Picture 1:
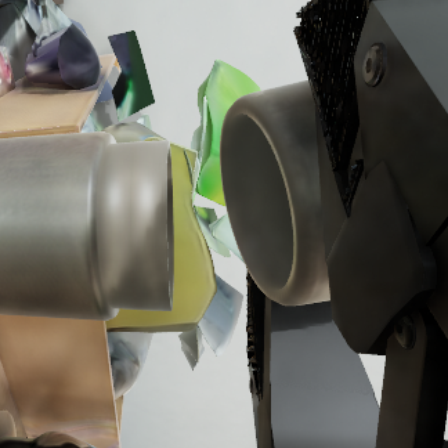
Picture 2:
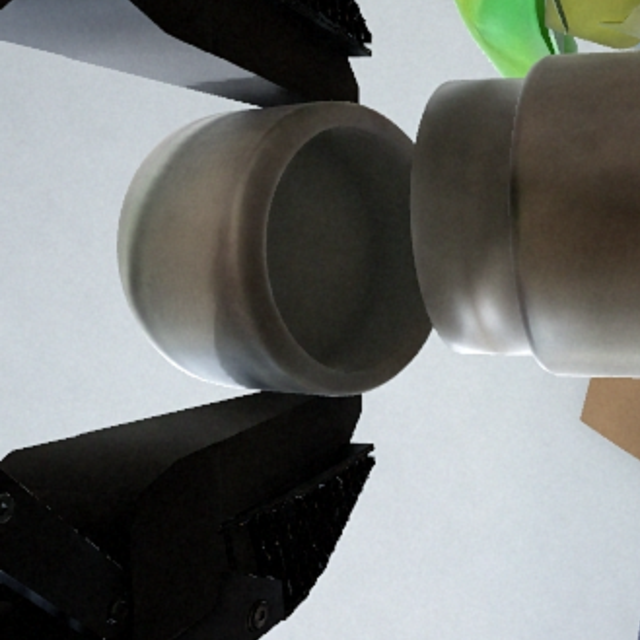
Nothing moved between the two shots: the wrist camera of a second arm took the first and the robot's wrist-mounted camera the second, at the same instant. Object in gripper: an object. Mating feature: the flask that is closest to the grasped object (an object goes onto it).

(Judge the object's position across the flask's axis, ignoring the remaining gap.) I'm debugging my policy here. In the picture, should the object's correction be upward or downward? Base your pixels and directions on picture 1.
Downward

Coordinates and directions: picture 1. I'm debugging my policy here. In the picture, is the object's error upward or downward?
Upward

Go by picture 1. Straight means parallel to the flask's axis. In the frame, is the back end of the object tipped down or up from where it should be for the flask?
up

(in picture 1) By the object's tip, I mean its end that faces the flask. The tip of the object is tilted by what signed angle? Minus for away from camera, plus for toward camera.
+10°

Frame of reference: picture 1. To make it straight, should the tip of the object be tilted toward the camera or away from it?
The tip should be tilted 10° away from the camera.

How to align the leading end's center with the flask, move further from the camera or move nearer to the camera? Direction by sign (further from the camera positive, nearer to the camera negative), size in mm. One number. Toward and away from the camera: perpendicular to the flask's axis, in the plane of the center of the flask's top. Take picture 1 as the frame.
+1.9

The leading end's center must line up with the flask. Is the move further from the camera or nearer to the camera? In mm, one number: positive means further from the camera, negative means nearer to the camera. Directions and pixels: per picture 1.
+1.9
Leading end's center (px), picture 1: x=251, y=202
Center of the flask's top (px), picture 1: x=170, y=226
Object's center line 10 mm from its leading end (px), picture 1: x=286, y=195
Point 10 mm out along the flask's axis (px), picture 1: x=204, y=226
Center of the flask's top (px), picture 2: x=464, y=219
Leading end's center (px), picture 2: x=366, y=250
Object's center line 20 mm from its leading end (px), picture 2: x=295, y=250
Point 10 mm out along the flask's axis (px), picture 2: x=417, y=220
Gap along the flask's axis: 23.3 mm
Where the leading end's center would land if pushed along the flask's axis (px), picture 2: x=472, y=249
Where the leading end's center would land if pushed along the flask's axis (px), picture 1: x=170, y=204

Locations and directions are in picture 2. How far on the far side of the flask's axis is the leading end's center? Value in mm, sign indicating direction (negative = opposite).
+4.1

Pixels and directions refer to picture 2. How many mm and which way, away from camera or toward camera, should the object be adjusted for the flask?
4.1 mm toward the camera.
